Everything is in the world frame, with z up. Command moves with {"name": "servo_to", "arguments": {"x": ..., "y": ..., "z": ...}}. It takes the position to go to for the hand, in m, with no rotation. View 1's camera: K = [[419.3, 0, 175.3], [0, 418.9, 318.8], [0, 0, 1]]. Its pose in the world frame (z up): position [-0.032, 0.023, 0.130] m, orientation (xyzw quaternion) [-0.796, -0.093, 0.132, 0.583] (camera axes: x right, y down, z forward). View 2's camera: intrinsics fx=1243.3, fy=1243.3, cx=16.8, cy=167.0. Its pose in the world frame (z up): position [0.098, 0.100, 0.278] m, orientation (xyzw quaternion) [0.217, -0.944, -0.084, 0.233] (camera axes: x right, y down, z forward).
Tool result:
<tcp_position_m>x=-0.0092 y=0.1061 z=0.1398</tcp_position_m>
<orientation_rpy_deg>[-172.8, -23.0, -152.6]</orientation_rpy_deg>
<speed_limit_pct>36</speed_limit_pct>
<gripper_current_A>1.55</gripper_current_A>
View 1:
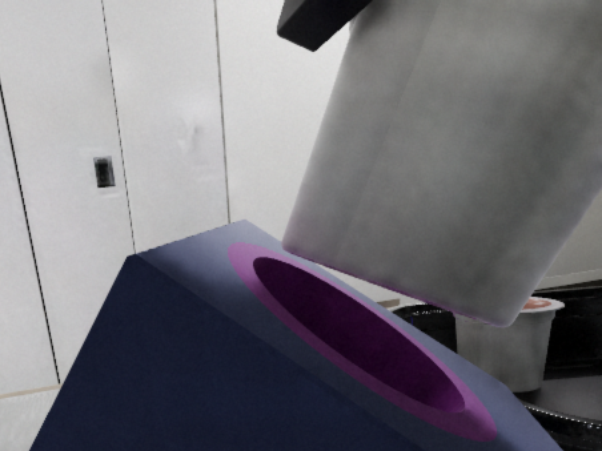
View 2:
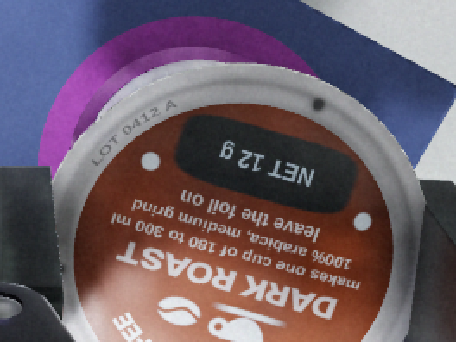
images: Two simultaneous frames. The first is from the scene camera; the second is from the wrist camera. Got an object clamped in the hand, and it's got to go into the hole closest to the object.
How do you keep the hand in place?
{"name": "servo_to", "arguments": {"x": -0.0092, "y": 0.1061, "z": 0.1398}}
